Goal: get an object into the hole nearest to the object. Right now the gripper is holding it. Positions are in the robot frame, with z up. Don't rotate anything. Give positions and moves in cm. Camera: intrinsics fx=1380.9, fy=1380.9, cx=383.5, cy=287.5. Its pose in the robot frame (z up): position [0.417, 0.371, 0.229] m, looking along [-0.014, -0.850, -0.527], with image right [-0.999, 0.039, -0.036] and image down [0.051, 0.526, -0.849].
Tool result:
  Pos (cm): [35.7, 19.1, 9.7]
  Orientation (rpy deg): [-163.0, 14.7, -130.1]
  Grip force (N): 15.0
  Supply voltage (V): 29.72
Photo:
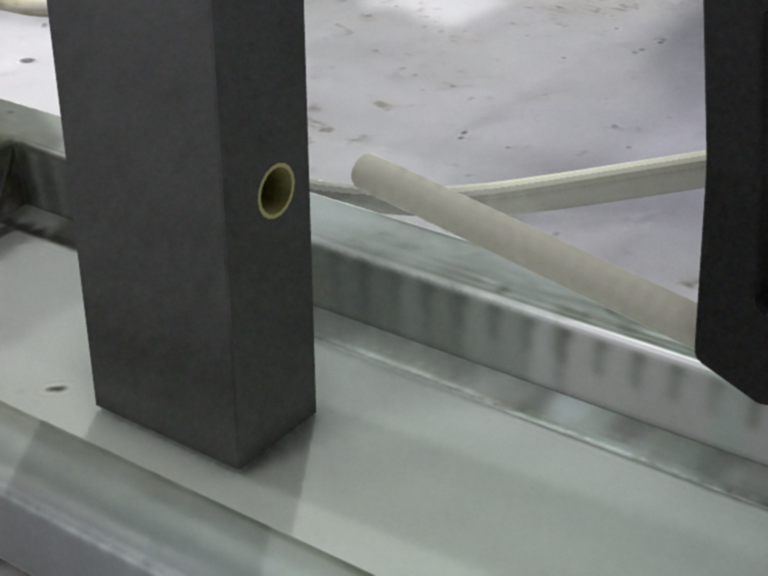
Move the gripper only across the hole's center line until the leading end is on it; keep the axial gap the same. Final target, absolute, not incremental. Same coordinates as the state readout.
[36.0, 19.5, 9.0]
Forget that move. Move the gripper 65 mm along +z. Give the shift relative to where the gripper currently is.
[0.0, 0.0, 6.5]
